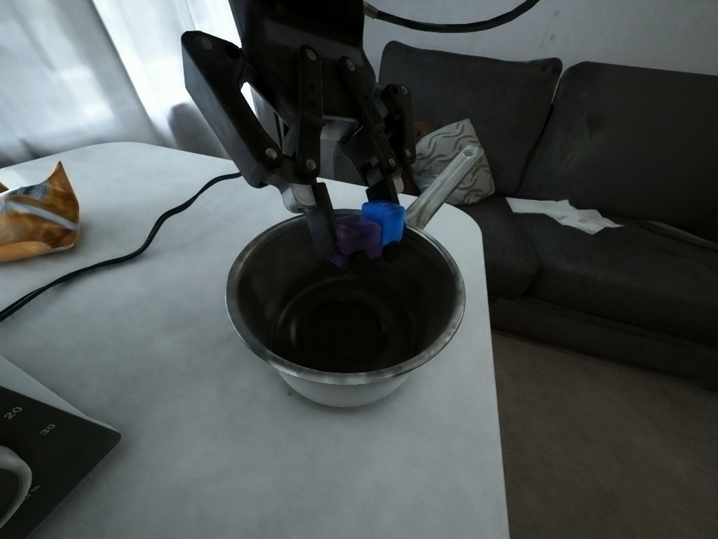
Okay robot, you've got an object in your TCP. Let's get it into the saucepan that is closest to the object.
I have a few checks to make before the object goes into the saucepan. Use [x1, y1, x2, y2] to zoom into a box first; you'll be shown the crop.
[160, 70, 590, 500]
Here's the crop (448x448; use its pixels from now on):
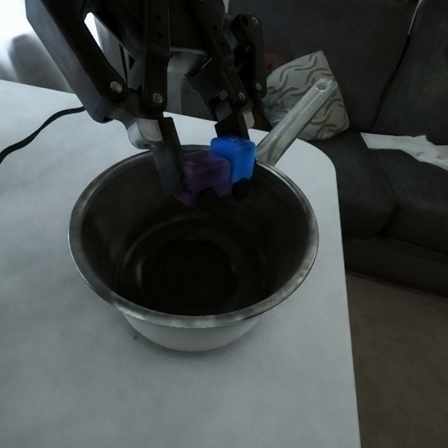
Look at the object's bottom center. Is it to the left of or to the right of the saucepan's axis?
Right
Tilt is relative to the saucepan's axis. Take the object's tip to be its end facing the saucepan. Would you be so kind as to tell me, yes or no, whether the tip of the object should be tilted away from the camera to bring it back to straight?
Yes
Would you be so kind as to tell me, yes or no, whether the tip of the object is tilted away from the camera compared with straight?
No
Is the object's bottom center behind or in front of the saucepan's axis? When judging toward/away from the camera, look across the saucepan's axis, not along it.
In front
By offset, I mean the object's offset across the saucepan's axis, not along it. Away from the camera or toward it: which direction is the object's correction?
Away from the camera.
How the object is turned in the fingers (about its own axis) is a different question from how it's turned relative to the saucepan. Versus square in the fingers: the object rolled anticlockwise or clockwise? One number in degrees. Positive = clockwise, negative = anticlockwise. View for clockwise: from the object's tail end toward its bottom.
-1
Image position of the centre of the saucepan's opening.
(197, 204)
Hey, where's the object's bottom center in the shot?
(212, 198)
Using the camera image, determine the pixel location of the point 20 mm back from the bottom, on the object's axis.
(215, 168)
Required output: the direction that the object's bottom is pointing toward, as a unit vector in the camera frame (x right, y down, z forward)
[-0.05, 0.86, 0.50]
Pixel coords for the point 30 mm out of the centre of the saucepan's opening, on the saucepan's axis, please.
(198, 166)
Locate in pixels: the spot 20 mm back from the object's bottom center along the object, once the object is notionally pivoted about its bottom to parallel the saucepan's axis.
(215, 172)
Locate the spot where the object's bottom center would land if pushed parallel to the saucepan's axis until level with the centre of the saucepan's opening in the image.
(212, 208)
